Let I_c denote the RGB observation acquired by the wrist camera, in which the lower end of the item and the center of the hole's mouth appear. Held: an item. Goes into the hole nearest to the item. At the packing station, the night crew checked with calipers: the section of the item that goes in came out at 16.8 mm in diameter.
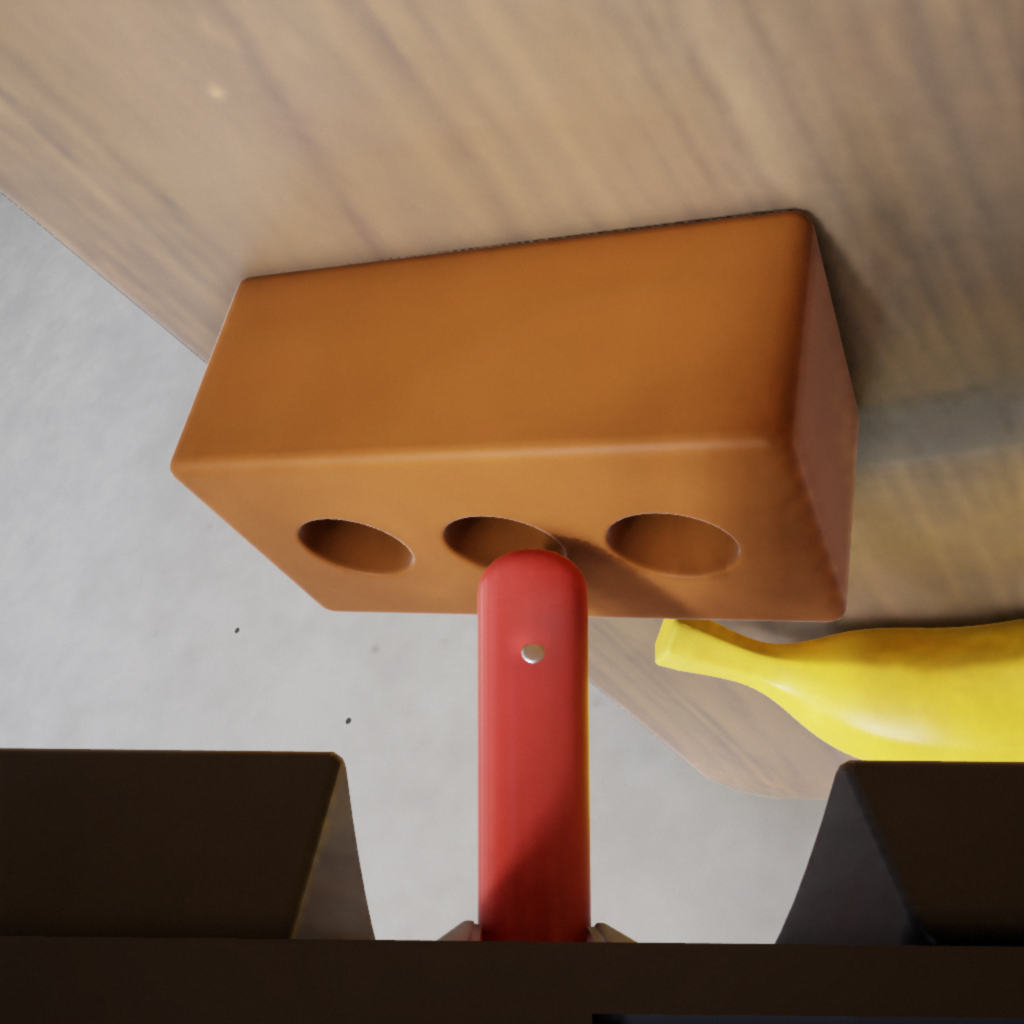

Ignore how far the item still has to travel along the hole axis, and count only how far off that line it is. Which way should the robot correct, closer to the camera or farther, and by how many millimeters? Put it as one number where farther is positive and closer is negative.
+5 mm

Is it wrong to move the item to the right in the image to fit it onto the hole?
Yes

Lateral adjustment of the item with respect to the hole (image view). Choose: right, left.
Left

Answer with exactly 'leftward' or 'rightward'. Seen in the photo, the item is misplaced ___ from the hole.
rightward

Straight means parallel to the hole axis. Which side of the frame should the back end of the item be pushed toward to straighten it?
Left

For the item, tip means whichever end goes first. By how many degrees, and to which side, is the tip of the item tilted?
10° to the left
